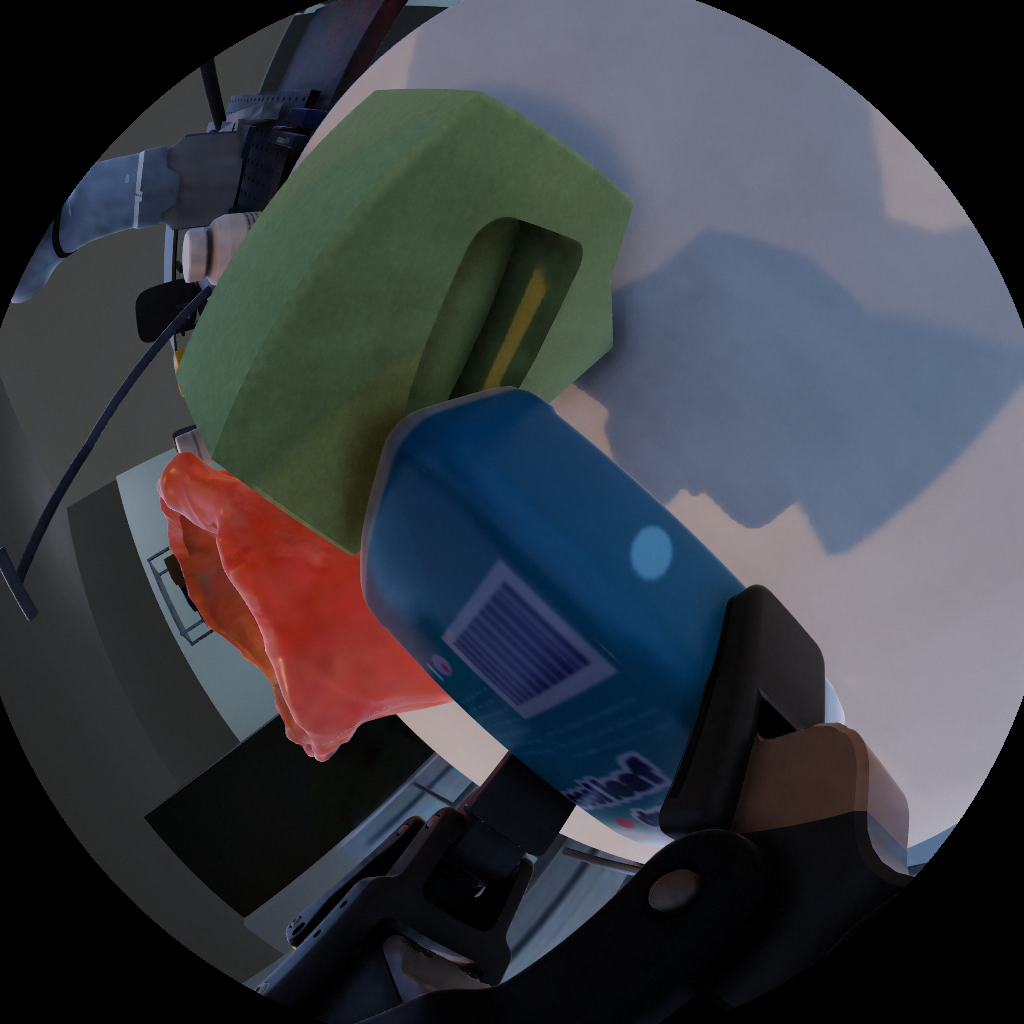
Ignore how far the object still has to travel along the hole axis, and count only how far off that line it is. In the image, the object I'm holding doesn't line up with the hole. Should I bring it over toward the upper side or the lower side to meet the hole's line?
upper
